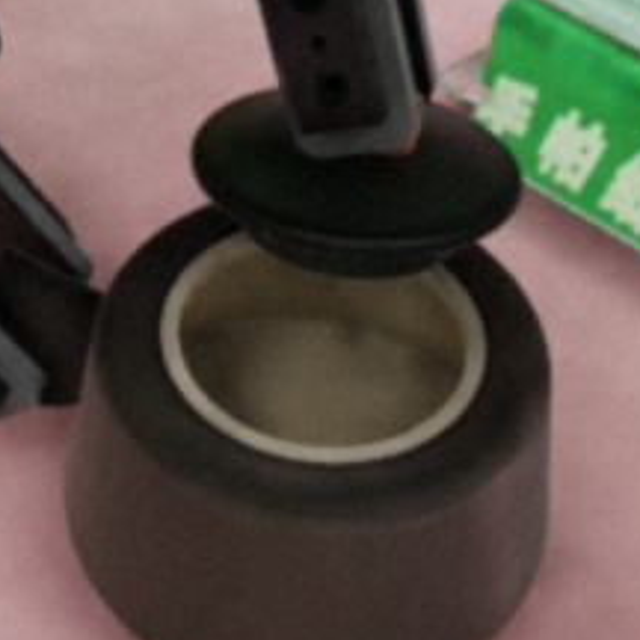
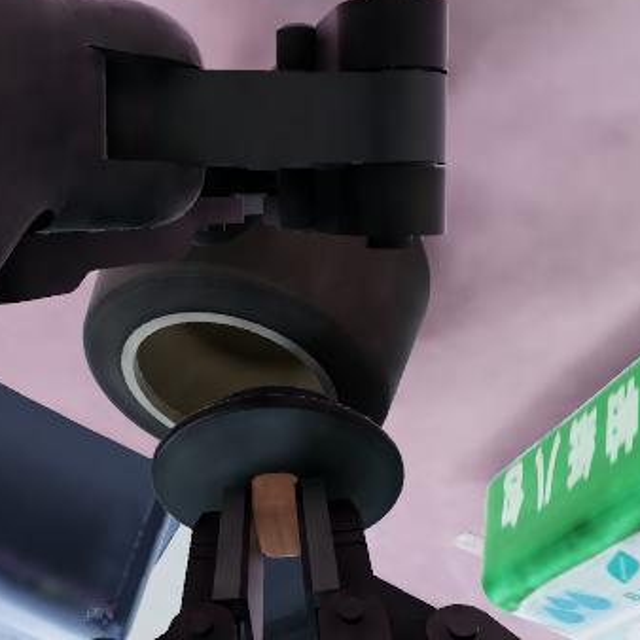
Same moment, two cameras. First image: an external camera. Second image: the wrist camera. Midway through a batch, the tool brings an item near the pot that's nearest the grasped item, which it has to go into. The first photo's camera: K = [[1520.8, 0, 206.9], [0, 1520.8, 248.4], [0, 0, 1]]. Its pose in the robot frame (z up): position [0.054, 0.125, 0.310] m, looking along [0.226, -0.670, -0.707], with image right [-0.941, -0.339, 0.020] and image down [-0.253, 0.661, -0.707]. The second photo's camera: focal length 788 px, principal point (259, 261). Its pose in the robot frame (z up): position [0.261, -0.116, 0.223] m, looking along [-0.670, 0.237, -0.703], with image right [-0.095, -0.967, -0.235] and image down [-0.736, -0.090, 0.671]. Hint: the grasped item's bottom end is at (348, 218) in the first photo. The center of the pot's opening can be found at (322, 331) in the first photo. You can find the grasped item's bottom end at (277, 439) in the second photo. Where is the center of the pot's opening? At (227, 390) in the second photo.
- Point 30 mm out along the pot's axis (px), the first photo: (335, 215)
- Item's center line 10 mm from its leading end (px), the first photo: (354, 171)
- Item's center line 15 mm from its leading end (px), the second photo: (276, 491)
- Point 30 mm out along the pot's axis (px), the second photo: (195, 487)
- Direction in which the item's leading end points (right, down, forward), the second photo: [0.02, -0.65, 0.76]
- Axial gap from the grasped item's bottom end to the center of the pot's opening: 14 mm
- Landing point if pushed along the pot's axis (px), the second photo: (288, 396)
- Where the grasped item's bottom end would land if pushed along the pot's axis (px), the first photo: (342, 269)
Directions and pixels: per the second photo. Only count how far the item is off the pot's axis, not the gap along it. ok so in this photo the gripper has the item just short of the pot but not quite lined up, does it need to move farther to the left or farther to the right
farther to the left
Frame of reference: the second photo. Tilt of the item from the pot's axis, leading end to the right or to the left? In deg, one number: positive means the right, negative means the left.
-12
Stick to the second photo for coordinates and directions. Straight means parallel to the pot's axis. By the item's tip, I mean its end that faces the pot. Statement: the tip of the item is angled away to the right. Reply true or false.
false
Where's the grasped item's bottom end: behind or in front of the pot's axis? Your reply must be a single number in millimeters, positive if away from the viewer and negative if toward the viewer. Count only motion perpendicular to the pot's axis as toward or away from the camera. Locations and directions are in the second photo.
-6
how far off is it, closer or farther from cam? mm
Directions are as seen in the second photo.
closer, 6 mm
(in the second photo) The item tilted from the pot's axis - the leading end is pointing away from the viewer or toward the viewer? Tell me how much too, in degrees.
5° away
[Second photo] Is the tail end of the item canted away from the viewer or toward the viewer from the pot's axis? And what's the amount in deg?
5° toward
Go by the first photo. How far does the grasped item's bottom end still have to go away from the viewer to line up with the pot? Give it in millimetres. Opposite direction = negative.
-17
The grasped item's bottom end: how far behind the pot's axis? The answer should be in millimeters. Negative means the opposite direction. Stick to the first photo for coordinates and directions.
17
